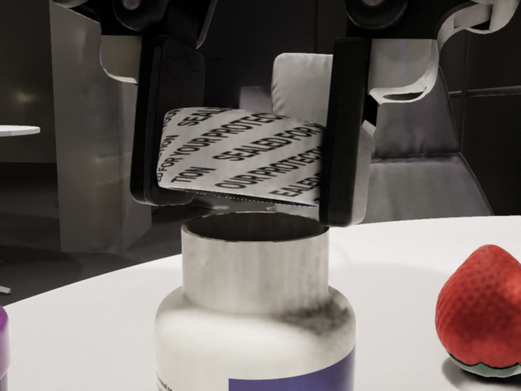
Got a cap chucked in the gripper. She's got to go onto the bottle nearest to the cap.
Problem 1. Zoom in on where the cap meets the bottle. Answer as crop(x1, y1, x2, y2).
crop(120, 20, 440, 340)
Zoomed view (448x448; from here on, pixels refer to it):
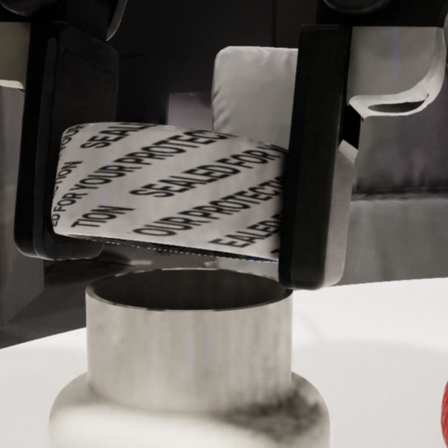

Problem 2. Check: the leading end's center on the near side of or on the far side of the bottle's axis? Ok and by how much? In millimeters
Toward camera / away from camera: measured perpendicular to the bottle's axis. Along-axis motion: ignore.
0.5 mm to the near side

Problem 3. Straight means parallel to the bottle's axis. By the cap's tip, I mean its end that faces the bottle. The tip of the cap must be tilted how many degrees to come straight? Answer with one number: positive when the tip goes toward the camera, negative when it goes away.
-11.1°

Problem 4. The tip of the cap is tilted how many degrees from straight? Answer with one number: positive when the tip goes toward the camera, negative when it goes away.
+11.1°

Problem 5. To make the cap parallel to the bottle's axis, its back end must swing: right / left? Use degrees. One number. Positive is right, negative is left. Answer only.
-7.3

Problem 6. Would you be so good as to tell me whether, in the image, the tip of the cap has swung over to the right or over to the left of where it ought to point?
It has swung 7.3° over to the left.
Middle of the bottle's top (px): [189, 287]
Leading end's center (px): [173, 248]
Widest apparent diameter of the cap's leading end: 245 px
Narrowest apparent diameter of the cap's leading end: 7 px
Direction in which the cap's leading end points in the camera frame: [-0.13, 0.99, -0.04]
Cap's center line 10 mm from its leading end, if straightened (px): [173, 186]
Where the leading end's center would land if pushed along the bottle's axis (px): [173, 287]
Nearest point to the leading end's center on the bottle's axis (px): [189, 248]
